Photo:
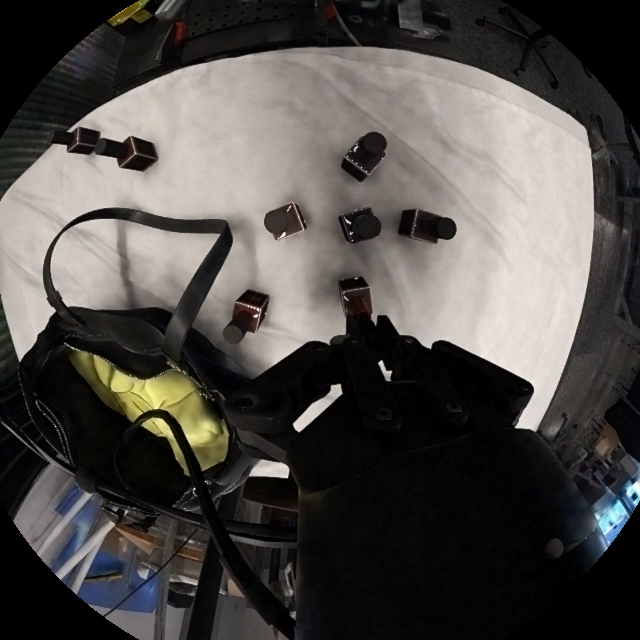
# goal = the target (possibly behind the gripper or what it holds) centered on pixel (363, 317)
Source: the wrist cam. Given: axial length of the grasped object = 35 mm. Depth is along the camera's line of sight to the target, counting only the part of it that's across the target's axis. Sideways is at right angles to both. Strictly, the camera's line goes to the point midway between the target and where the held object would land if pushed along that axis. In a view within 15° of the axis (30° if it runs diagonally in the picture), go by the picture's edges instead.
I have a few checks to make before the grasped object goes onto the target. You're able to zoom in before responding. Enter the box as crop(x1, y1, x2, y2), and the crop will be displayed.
crop(310, 270, 410, 370)
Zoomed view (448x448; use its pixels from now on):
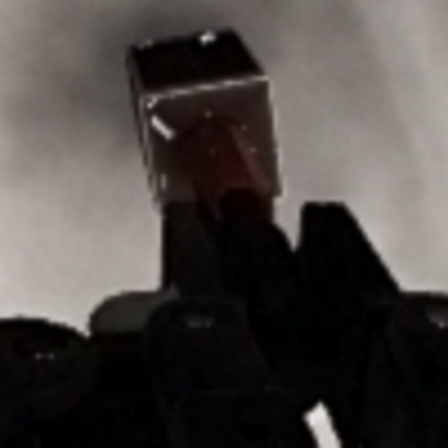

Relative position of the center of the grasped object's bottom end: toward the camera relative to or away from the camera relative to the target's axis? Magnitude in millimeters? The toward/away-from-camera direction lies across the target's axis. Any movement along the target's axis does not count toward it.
away, 2.9 mm

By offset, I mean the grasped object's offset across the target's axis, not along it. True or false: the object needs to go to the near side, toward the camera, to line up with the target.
True

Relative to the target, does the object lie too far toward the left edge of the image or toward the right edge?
It lies too far toward the left edge.

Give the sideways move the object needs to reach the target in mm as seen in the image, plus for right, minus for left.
+2.6 mm

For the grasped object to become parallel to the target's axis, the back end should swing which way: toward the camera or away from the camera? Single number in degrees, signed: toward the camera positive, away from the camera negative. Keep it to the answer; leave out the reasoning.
1

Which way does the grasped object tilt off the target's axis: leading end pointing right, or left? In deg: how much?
0°

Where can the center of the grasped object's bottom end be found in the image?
(242, 262)

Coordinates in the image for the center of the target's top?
(240, 213)

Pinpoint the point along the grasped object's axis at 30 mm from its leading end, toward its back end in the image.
(273, 354)

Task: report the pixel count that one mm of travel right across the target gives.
5.9

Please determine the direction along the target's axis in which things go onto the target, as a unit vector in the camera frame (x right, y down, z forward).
[0.01, -0.38, 0.93]

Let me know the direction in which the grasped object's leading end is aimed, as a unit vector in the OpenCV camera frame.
[0.01, -0.39, 0.92]

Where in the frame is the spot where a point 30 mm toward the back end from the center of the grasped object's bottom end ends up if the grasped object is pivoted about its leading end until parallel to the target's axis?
(274, 351)

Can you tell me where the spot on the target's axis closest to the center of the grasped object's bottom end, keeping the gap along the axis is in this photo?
(251, 240)

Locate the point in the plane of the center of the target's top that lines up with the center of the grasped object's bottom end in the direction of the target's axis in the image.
(231, 234)
